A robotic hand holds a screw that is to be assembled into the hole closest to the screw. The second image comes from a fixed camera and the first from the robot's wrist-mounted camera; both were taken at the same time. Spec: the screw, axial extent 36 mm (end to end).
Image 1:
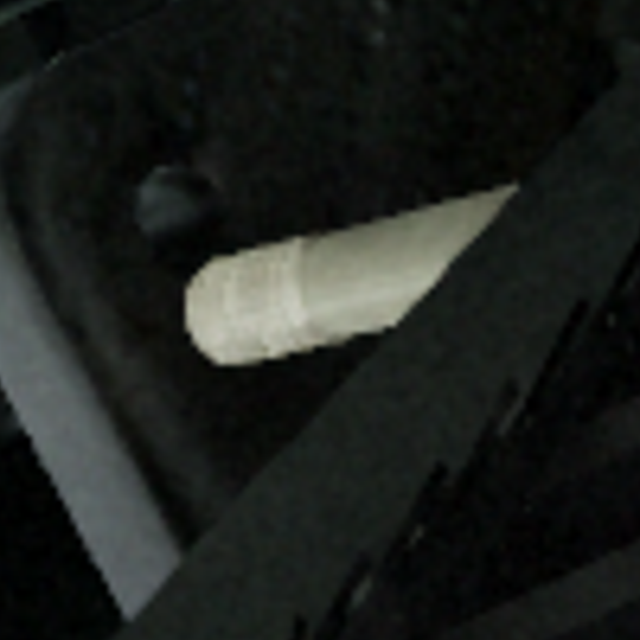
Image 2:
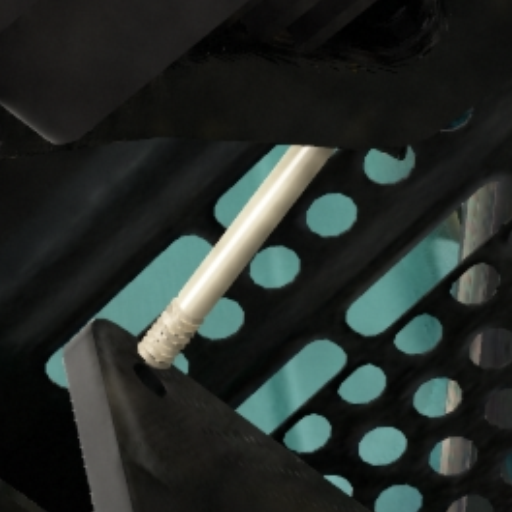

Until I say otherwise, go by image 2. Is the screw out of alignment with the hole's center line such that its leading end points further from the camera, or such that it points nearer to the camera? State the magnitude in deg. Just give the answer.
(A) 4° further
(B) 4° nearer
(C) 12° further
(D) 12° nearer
C
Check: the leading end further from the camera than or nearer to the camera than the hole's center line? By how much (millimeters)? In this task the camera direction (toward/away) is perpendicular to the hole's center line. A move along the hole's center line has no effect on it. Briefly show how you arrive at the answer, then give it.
Image 2: leading end at (151, 359), hole at (149, 380)
Image 1: leading end at (223, 313), hole at (186, 225)
Let g be the gap along the axis, d the offset away from image 2's camera, and s the offset downward in image 2
s ≈ -1.3 mm
In image 2 it looks 1.4 mm out along the axis: 0.95 g + 0.31 d = 1.4
In image 1 it looks 3.1 mm across the axis (down is positive): -0.88 d + 0.47 s = 3.1
Solving: g = 2.8 mm, d = -4.2 mm
So: 4.2 mm nearer
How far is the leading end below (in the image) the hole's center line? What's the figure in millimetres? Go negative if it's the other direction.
-1.3
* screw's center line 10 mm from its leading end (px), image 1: (398, 270)
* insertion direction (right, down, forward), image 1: [-0.71, 0.40, 0.58]
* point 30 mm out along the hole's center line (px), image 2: (388, 161)
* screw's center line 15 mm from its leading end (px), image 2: (242, 239)
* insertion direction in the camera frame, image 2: [-0.69, 0.65, 0.30]
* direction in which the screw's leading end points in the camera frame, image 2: [-0.52, 0.71, 0.48]
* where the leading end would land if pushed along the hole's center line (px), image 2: (129, 379)
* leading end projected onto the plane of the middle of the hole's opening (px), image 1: (169, 339)
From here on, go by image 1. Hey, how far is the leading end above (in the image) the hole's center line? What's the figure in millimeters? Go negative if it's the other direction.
-3.1
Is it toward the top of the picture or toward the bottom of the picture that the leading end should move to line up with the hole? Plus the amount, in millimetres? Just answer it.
3.1 mm up
